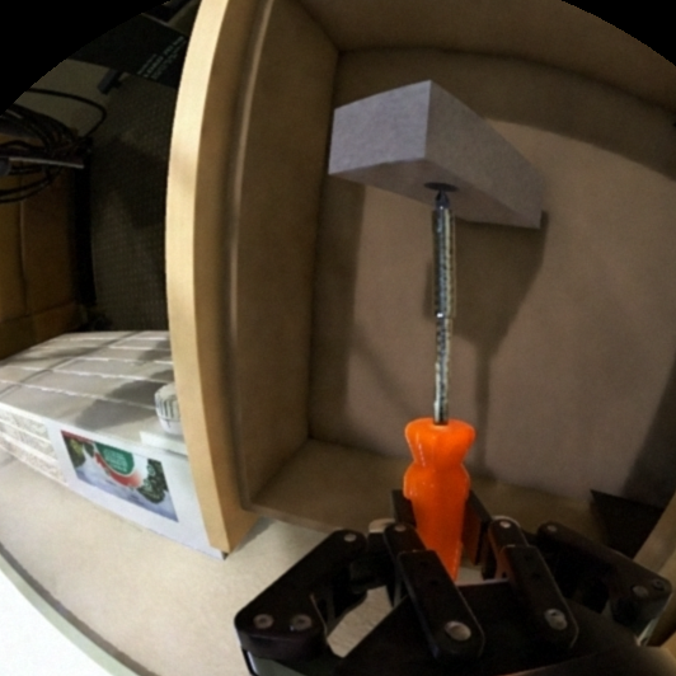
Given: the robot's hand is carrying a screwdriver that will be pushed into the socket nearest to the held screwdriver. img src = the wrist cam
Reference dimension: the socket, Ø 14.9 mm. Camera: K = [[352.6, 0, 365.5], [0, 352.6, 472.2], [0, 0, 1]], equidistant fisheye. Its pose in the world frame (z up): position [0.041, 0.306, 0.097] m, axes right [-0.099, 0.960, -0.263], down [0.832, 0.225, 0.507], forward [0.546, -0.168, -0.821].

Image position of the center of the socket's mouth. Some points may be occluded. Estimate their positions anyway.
(441, 187)

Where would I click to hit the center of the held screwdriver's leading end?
(441, 189)

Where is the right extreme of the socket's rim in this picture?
(459, 189)

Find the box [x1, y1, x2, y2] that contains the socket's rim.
[423, 182, 459, 191]

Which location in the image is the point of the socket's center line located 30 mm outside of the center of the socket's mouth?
(434, 252)

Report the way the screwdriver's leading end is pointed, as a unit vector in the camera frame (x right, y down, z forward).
[-0.01, -0.93, -0.37]

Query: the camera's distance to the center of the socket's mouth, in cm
16.2 cm

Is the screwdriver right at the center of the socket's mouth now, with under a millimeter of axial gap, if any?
yes

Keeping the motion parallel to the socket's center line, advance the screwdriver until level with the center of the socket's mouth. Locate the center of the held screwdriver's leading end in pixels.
(441, 188)

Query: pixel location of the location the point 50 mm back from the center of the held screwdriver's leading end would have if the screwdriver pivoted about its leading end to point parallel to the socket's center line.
(429, 297)

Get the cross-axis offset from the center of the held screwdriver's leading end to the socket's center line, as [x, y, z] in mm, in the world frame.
[0.0, 0.0, 2.9]

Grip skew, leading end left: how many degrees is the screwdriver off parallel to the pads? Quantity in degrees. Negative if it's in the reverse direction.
0.2

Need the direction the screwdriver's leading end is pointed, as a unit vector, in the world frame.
[-0.97, -0.16, -0.17]

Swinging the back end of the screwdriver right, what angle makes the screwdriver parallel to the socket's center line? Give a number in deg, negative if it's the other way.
-6.8

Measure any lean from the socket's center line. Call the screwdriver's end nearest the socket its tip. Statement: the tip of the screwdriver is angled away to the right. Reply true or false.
false

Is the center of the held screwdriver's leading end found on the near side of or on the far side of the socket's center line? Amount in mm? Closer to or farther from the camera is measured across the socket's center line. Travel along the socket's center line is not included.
Can't tell exactly from this view: probably between 2 mm to the near side and 8 mm to the far side. I'd look again from closer, or from another side.

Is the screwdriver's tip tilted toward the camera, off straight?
No.

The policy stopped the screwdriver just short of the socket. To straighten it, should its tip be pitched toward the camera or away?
Its tip should be pitched toward the camera.

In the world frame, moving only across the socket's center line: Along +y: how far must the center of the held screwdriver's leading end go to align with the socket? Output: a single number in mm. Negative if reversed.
0
